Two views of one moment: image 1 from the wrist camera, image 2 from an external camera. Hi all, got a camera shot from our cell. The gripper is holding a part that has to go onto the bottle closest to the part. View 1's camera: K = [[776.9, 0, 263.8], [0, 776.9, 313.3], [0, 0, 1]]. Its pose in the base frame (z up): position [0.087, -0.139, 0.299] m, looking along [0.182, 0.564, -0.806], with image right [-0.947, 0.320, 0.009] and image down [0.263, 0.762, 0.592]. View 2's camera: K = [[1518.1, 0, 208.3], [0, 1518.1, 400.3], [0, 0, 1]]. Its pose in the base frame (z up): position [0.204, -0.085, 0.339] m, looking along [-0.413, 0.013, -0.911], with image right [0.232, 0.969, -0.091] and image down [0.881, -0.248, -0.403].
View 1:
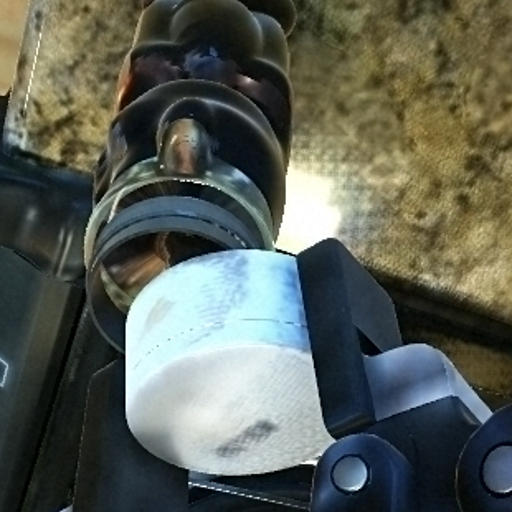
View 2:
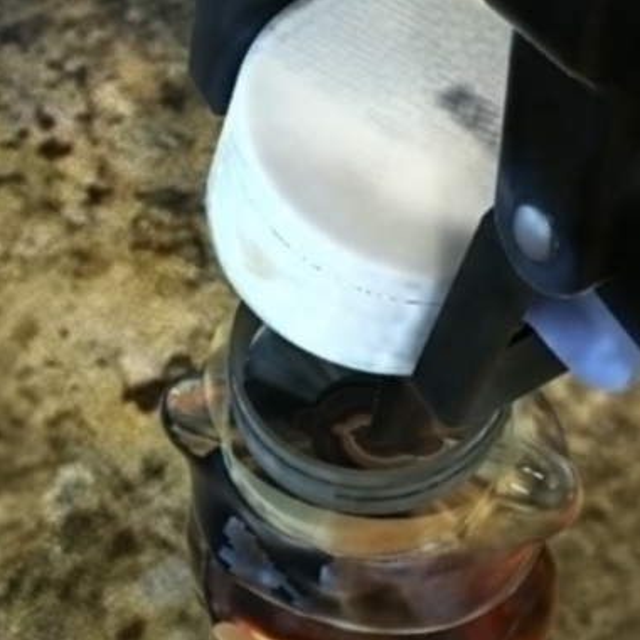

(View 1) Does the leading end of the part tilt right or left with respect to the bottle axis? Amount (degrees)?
5° left
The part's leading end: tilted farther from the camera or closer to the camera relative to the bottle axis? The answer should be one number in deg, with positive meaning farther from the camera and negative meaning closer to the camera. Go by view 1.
-12
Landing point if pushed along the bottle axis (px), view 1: (240, 305)
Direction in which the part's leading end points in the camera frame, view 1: [-0.08, -0.75, 0.66]
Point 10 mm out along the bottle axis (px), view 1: (169, 335)
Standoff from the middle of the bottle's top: 8 mm
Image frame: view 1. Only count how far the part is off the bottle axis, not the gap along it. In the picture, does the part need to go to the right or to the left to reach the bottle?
It needs to go to the left.
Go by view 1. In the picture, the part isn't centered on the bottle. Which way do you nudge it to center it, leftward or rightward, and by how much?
Leftward, 13 mm
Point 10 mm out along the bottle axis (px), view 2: (371, 305)
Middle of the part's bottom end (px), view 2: (381, 218)
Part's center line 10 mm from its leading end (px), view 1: (243, 373)
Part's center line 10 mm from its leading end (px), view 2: (402, 168)
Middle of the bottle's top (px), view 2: (370, 344)
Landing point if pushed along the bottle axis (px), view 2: (380, 251)
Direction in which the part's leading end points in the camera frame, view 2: [-0.13, 0.44, 0.89]
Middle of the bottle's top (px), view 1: (174, 303)
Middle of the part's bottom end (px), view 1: (240, 329)
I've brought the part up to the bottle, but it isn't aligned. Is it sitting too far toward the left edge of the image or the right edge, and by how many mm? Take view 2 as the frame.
The right edge, 1 mm
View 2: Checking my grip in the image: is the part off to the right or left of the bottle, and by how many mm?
Right, 1 mm
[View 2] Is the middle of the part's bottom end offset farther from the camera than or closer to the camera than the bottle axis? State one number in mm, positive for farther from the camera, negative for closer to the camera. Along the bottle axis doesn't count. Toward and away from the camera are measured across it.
+12
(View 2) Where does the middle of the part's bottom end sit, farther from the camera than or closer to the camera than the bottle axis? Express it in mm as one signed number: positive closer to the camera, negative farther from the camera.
-12
